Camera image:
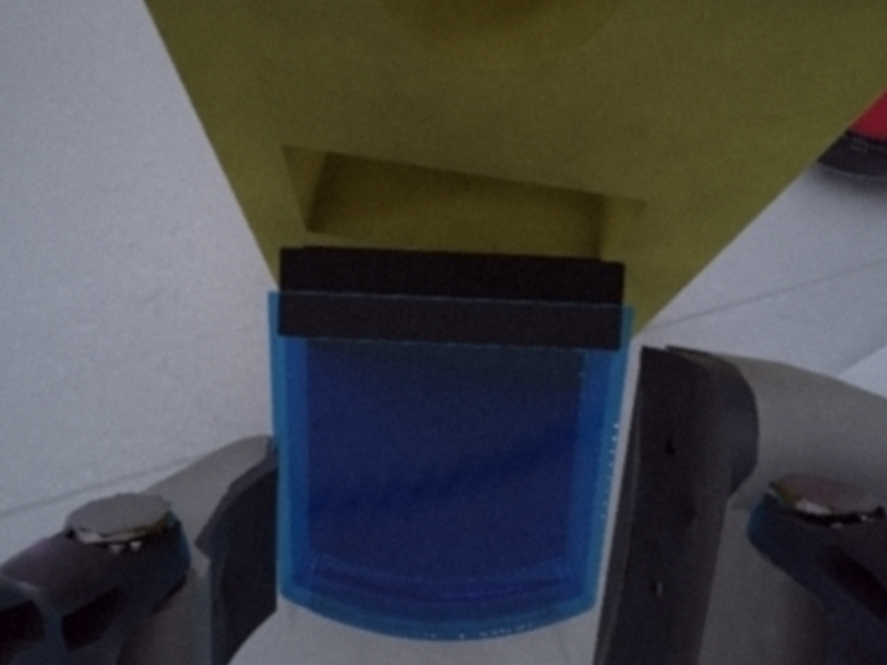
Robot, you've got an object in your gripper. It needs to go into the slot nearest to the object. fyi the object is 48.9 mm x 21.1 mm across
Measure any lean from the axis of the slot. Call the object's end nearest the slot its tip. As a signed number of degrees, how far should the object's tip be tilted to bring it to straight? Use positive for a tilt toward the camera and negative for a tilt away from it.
-23.1°
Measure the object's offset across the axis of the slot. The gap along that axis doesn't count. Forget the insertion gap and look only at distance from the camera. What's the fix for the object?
Move it away from the camera.
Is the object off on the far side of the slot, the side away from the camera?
No
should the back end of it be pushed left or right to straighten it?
left
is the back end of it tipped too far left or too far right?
right
